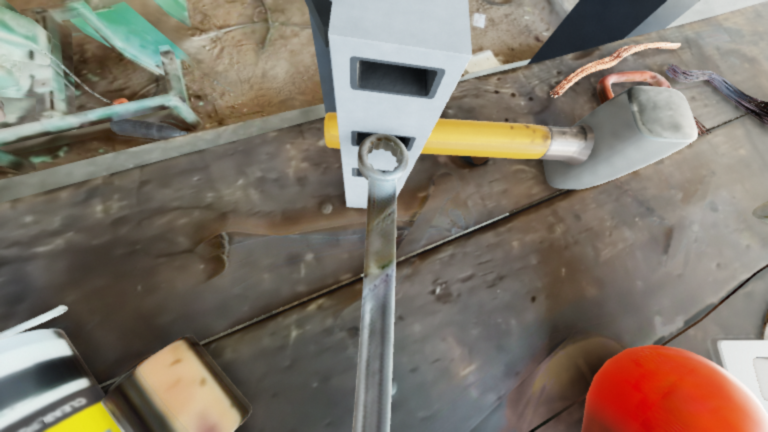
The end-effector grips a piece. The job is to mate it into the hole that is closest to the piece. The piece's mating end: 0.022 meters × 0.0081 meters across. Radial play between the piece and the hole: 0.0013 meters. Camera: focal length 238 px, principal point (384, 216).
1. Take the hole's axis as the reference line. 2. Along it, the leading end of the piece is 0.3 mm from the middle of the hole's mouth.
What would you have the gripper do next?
Shift the piece 3.5 mm away from the camera. Then push it straight in.

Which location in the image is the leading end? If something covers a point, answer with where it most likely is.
(383, 137)

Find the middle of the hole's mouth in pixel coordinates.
(382, 141)

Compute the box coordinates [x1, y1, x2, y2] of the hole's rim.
[356, 132, 411, 150]

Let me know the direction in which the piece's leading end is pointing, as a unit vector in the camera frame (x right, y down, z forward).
[0.05, -0.96, 0.28]

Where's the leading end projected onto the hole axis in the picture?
(382, 142)

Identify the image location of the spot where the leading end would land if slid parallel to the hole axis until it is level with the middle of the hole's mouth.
(383, 137)

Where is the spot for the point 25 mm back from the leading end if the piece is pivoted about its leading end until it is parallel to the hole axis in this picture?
(380, 189)
